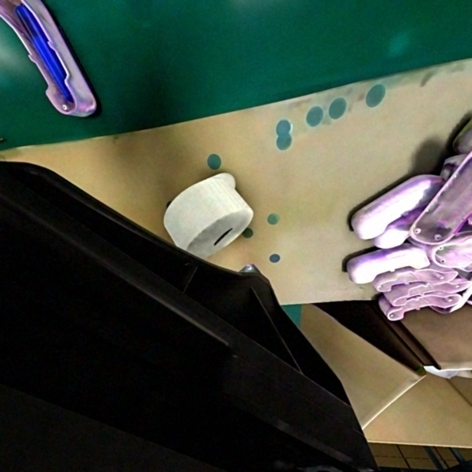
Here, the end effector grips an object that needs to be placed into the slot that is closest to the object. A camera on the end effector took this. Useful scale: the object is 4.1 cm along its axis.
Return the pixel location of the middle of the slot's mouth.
(221, 237)

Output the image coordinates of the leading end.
(243, 268)

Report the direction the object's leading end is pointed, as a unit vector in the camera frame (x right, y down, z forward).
[-0.59, -0.77, 0.23]

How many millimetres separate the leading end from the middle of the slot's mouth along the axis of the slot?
32.9 mm

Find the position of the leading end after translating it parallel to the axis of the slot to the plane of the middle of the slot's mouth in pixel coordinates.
(222, 238)

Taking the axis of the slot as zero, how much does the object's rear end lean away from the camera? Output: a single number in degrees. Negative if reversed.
1

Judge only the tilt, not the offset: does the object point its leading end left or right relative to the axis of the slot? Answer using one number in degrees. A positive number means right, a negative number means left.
0

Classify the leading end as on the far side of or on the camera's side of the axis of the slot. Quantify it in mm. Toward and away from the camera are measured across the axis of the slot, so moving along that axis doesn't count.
Unclear from this view: probably between 5.0 mm to the camera's side and 8.0 mm to the far side. I'd look again from closer, or from another side.
